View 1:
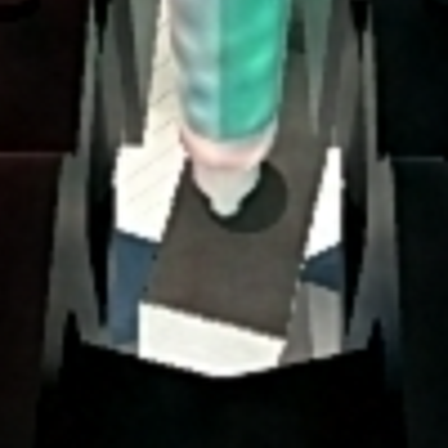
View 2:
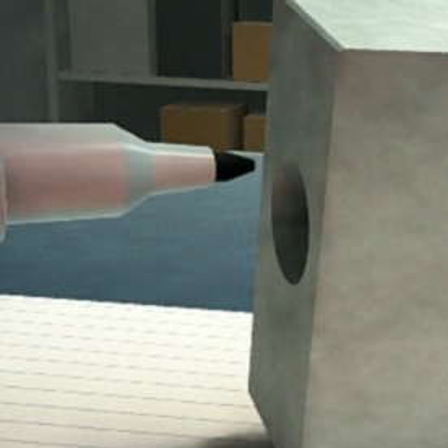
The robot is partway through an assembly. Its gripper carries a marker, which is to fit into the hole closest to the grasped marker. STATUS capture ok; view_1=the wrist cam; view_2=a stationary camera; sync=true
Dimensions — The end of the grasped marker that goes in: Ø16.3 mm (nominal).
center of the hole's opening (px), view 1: (244, 193)
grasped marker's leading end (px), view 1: (225, 216)
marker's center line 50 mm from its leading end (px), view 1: (227, 67)
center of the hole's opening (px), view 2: (289, 220)
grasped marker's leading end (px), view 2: (253, 165)
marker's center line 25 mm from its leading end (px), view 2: (56, 172)
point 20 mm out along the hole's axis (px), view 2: (143, 225)
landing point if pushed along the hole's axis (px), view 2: (299, 164)
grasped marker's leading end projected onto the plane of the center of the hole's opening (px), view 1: (223, 229)
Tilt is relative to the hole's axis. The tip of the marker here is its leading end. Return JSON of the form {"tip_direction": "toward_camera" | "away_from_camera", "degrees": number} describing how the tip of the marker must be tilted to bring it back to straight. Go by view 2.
{"tip_direction": "toward_camera", "degrees": 4}
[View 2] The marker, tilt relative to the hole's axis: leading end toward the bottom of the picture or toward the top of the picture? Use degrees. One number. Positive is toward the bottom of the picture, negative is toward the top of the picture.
-1
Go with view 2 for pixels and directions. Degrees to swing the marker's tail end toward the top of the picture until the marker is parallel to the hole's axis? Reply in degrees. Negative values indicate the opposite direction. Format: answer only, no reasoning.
1
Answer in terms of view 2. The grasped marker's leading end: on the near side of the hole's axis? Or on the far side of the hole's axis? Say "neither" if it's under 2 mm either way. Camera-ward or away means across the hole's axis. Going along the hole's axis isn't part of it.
near side
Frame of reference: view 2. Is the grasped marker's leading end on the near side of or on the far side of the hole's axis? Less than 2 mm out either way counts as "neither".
near side
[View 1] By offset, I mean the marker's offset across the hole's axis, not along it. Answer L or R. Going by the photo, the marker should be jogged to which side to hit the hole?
R
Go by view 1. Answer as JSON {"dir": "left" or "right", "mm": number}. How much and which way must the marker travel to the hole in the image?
{"dir": "right", "mm": 2.9}
